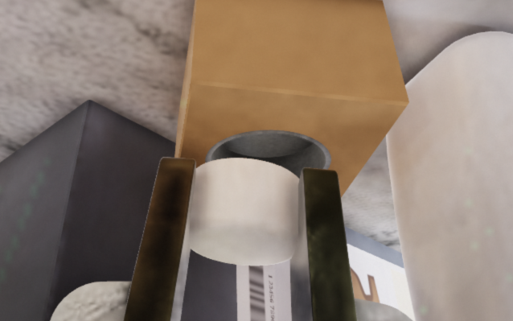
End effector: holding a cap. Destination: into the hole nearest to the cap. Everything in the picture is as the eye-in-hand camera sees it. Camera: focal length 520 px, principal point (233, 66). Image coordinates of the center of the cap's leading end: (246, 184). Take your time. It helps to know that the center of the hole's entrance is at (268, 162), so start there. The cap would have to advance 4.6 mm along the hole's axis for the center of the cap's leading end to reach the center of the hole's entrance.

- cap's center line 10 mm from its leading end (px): (242, 228)
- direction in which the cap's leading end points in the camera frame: [0.09, -0.77, 0.64]
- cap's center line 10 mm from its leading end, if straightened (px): (246, 228)
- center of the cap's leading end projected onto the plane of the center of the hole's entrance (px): (246, 166)
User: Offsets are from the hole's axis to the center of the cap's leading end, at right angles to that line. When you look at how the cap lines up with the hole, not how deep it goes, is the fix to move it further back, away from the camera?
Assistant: No
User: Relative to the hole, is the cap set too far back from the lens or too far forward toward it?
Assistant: Too far back from the lens, 1.4 mm.
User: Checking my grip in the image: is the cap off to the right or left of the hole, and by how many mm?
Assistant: Left, 4.9 mm
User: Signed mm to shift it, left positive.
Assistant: -4.9 mm
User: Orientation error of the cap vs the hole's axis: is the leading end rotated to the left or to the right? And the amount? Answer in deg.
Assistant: 4.9° right
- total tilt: 4.9°
